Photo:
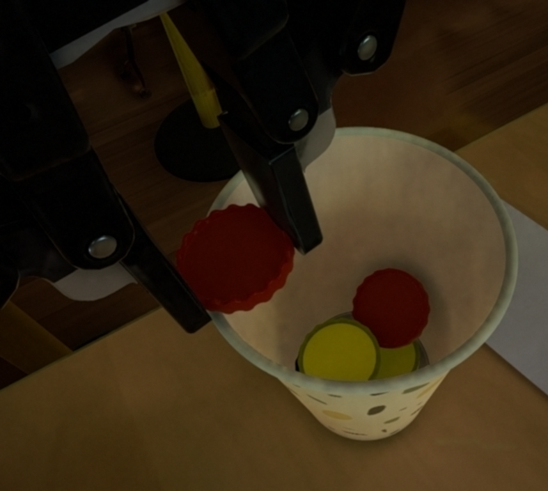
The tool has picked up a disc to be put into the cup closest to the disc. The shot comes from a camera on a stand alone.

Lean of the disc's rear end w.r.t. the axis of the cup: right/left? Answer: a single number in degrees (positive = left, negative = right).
5

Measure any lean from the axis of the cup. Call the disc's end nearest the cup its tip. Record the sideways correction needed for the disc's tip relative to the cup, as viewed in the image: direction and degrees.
Left, 5°

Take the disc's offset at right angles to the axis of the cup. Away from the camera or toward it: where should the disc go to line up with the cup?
Away from it
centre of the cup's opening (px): x=353, y=235
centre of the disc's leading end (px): x=238, y=262
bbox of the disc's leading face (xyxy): [183, 215, 295, 315]
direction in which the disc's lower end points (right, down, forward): [0.16, 0.55, 0.82]
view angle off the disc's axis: 37°
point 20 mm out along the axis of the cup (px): x=350, y=188
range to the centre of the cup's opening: 14.3 cm
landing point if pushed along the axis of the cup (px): x=240, y=265
